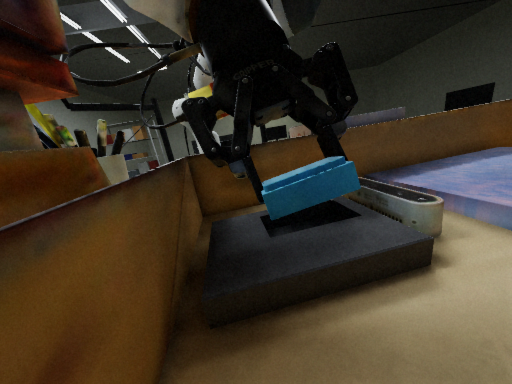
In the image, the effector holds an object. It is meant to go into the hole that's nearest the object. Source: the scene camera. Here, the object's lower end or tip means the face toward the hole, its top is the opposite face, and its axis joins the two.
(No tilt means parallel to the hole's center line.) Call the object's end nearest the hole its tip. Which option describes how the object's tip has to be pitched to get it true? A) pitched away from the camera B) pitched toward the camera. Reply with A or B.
A

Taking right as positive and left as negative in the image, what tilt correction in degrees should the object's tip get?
-12°

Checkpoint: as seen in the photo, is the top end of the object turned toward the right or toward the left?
left

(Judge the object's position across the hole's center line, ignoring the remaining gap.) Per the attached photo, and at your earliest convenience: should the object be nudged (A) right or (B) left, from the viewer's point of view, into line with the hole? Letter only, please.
B
